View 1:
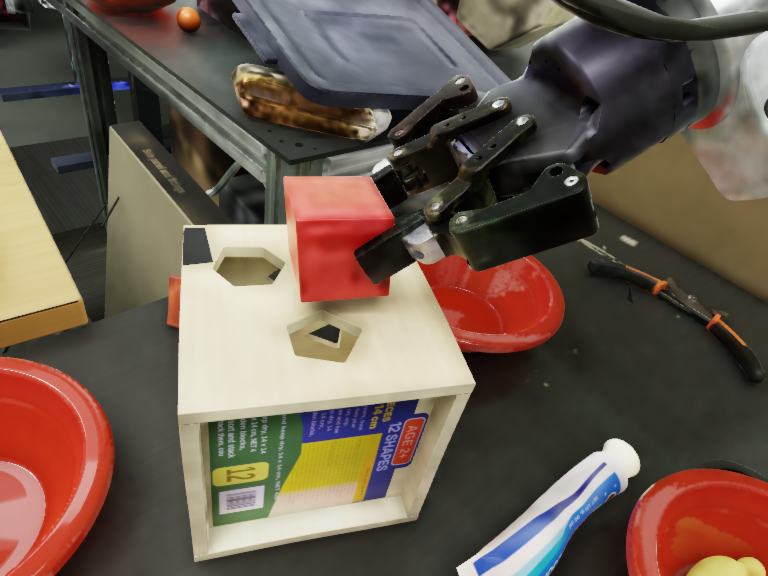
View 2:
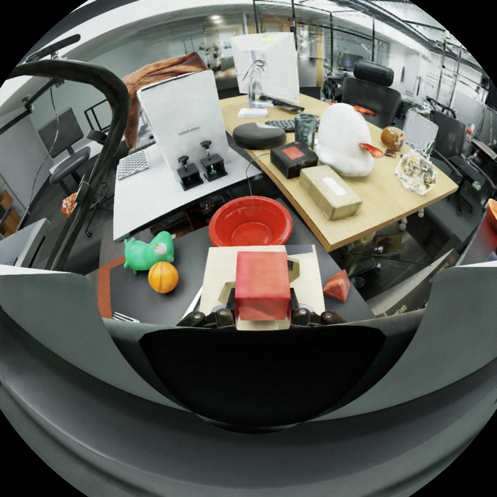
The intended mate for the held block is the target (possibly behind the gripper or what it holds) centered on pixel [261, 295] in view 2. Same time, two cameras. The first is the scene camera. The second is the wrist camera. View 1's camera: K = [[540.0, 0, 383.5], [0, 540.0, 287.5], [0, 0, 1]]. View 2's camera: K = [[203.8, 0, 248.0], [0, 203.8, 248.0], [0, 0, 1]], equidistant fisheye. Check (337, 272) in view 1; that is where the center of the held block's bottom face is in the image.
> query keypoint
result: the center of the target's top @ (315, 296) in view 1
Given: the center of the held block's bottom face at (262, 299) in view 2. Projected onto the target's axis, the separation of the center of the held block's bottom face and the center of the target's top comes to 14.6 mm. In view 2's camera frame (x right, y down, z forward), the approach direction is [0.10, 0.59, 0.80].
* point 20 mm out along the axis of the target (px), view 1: (318, 267)
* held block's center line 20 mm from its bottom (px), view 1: (340, 242)
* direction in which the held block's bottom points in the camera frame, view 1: [-0.14, 0.76, 0.63]
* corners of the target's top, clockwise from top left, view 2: (209, 247), (314, 243), (329, 353), (193, 353)
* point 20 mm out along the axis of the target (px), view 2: (260, 287)
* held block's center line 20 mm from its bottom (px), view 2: (261, 291)
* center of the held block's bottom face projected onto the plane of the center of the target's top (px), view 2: (262, 304)
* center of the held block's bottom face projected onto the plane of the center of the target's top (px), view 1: (334, 293)
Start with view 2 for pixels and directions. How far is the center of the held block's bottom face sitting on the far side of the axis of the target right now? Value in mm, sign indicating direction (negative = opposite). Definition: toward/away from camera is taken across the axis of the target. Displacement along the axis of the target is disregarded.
-11.2
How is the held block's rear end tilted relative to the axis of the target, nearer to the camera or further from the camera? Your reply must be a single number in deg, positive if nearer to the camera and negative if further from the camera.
-1
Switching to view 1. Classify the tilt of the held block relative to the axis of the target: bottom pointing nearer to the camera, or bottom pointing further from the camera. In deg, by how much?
0 deg
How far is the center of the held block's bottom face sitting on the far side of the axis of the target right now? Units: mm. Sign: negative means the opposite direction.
4.6
